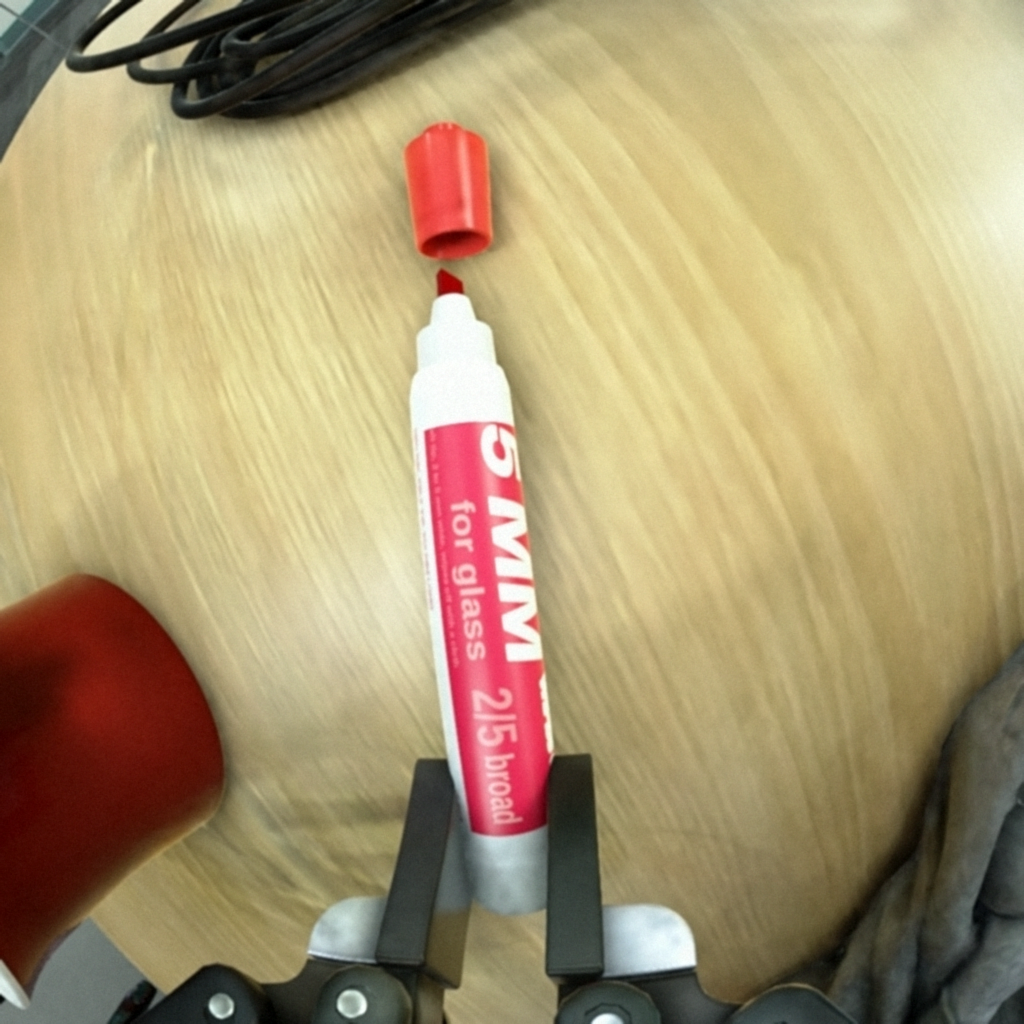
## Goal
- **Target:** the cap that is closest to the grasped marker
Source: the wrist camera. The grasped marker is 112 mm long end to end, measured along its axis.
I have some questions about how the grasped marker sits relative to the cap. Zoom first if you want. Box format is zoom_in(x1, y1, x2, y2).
zoom_in(290, 100, 640, 450)
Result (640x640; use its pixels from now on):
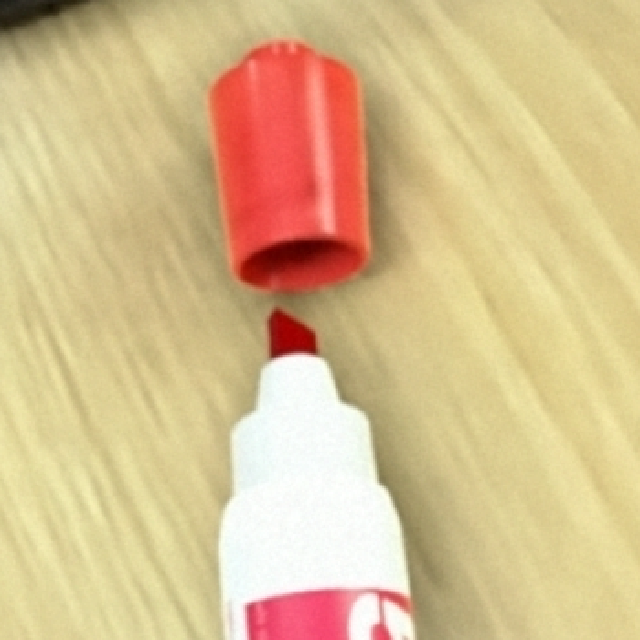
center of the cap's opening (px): [300, 265]
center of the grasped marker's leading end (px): [282, 314]
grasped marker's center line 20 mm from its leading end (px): [298, 499]
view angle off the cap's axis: 65°
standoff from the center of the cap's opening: 9 mm
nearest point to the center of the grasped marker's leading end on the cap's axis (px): [307, 338]
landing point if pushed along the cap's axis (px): [275, 237]
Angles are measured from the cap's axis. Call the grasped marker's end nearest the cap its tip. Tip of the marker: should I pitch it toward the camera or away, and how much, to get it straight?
Toward, 10°
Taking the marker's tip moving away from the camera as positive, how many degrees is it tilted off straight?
10°
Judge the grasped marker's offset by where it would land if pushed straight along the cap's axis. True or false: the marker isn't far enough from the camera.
True
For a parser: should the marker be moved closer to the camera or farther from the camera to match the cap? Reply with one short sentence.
It should be moved farther from the camera.
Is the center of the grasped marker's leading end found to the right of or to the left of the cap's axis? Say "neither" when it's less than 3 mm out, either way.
neither
